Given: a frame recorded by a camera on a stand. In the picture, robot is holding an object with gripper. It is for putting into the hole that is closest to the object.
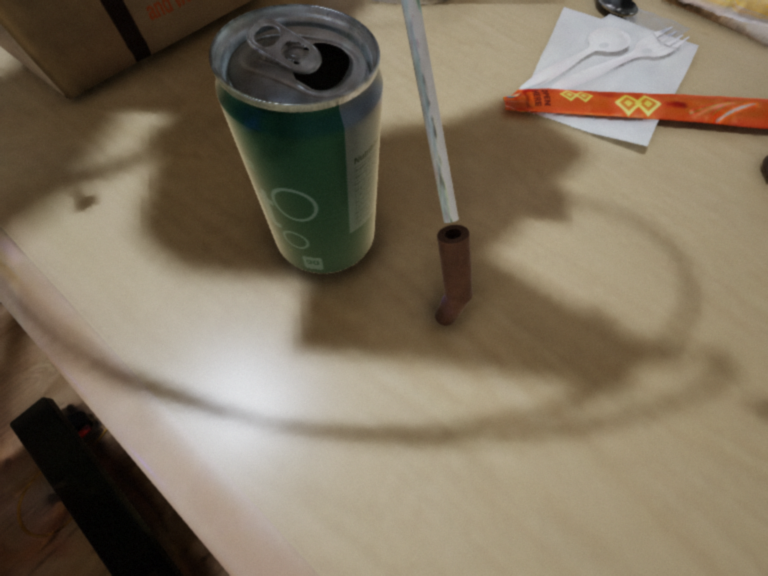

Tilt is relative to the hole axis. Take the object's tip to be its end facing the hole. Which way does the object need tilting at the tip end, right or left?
Left
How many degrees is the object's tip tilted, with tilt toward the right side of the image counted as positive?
5°
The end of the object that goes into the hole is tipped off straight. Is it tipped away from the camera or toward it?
toward
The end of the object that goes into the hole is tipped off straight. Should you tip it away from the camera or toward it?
away
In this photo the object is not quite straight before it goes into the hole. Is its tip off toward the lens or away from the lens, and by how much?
Toward the lens, 19°
